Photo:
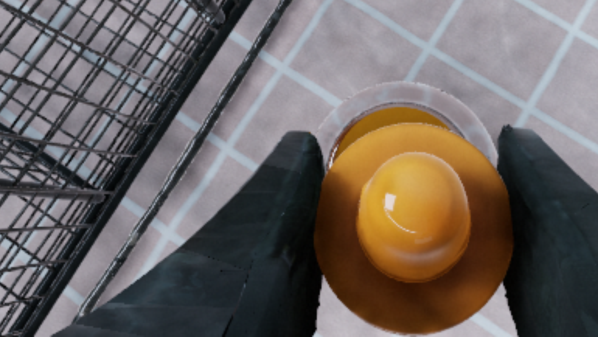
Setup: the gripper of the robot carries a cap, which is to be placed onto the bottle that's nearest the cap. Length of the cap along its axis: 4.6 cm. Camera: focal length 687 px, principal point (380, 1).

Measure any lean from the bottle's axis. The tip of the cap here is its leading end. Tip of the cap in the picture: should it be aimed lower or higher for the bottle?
higher
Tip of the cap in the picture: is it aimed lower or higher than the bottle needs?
lower
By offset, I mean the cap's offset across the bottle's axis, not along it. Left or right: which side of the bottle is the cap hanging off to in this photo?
right
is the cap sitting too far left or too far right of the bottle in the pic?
too far right
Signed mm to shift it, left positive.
2 mm
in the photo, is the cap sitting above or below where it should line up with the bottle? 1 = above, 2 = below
2
